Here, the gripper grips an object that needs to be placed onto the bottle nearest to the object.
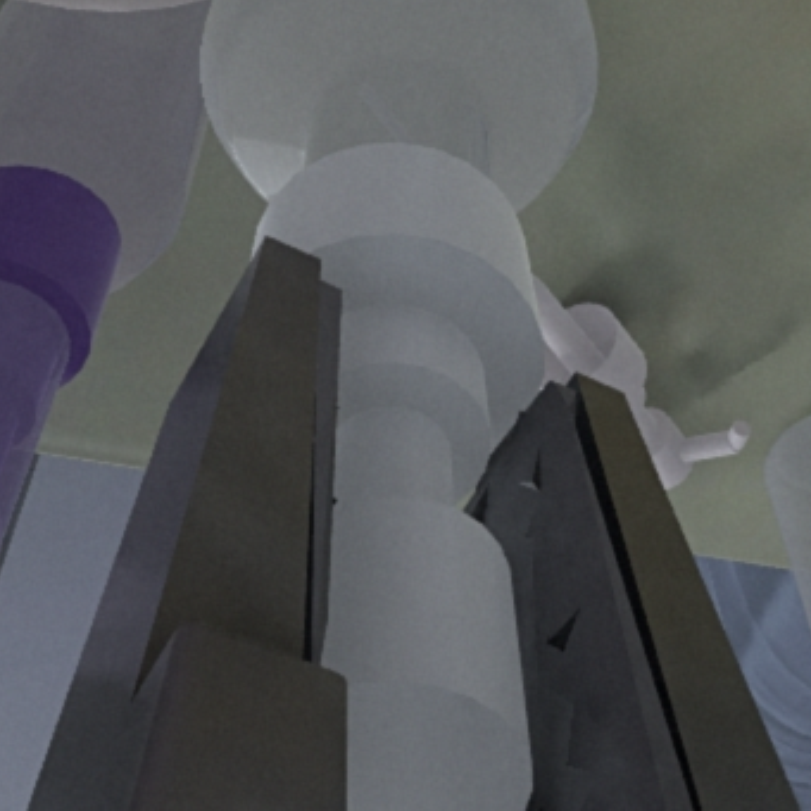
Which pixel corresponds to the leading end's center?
[390, 260]

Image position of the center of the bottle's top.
[398, 143]

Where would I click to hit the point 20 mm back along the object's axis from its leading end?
[382, 411]

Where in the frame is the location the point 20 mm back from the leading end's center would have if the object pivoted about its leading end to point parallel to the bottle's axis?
[385, 431]

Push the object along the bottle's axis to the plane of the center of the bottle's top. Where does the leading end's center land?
[393, 140]

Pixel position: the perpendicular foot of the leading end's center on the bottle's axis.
[396, 265]

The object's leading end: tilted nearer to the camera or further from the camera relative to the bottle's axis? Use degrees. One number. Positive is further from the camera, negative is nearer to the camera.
6

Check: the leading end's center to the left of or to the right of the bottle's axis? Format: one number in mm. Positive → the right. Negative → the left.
-0.5

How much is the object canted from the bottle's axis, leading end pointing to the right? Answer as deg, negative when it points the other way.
1

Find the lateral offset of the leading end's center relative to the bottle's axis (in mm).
0.7 mm
